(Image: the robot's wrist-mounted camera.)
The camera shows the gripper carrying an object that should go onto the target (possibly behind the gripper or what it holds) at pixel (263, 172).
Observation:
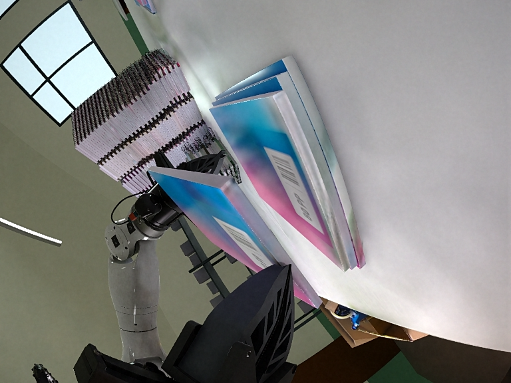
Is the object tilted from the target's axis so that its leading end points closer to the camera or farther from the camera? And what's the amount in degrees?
15° farther

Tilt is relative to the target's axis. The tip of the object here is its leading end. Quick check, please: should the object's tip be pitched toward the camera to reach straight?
Yes

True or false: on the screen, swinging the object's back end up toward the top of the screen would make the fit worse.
False

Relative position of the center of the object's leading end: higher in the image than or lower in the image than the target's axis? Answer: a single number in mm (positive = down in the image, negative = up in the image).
+18.0

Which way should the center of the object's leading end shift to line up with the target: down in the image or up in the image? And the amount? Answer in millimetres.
18.0 mm up

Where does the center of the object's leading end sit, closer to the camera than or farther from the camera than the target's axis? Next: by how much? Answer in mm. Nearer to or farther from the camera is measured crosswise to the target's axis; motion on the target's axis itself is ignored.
Can't tell exactly from this view: somewhere between 19.0 mm closer and 1.0 mm farther. A closer look or another angle would help.

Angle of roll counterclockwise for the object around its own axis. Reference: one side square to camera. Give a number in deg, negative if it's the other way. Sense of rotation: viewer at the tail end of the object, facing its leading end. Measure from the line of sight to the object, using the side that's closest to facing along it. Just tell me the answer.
-31

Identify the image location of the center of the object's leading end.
[219, 224]

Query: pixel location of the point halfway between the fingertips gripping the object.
[292, 264]

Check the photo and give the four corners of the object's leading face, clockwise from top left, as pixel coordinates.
[151, 165], [232, 177], [322, 301], [215, 238]

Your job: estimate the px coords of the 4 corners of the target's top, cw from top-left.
[208, 109], [272, 95], [344, 272], [259, 197]

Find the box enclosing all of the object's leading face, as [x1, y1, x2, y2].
[151, 165, 322, 301]

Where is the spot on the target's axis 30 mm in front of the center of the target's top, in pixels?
[238, 189]

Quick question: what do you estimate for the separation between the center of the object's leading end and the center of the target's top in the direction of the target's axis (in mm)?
65.1

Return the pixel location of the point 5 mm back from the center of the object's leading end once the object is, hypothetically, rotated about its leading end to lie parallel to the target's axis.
[214, 227]

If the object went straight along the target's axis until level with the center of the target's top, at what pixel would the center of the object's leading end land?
[273, 186]
